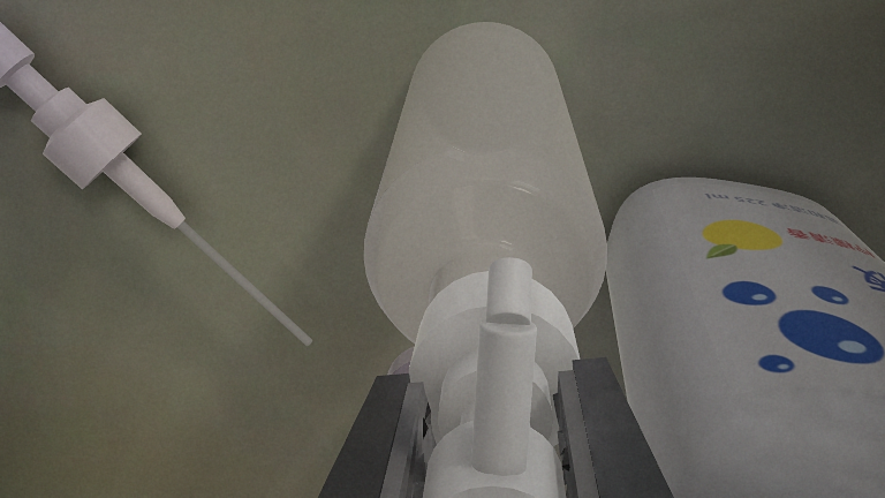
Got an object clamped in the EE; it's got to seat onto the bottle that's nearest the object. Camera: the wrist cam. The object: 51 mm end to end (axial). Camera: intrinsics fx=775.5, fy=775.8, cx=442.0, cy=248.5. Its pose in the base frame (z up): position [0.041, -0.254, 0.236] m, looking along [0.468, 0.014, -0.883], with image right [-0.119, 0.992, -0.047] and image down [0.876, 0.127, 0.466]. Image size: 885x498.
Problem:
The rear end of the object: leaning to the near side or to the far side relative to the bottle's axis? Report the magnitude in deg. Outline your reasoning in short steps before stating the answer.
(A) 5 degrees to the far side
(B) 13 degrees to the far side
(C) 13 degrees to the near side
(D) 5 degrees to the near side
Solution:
If it were straight, the object would be seen about 35° from end-on
It's seen about 22° from end-on
Its rear end leans 35 - 22 = 13° to the near side, so its leading end points to the far side
Final answer: C
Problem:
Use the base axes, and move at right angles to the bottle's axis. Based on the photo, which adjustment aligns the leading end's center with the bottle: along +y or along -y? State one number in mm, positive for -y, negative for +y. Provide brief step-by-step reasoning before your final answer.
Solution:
Move right ≈ -1.7 mm, along [-0.16, 0.99, 0.00]
Move to the far side ≈ -1.7 mm, along [0.99, 0.16, 0.00]
y: -1.7 × 0.99 + -1.7 × 0.16 = -2.0 mm
Final answer: 2.0
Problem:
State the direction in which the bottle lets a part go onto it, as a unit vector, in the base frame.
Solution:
[0.00, 0.00, -1.00]
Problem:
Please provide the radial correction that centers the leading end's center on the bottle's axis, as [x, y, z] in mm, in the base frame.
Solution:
[-1.4, -2.0, 0.0]
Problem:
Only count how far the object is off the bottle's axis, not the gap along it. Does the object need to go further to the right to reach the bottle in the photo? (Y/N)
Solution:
N
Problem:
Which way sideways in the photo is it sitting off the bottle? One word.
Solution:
right
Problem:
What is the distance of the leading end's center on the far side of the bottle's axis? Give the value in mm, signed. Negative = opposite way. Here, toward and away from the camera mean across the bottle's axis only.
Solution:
1.7
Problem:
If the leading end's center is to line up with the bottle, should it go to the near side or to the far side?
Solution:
Near side
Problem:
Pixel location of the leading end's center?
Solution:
(495, 343)
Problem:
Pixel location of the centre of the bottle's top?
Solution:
(484, 295)
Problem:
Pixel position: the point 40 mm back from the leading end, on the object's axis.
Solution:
(496, 480)
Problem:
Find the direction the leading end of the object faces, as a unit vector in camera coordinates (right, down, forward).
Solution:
[0.06, -0.26, 0.96]
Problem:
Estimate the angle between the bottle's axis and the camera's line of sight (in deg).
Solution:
31 degrees
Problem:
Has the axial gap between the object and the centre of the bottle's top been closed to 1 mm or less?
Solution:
No
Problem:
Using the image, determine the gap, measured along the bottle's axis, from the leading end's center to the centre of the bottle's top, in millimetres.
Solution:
12.1 mm
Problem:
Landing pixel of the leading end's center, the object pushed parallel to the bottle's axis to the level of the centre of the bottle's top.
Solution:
(494, 303)
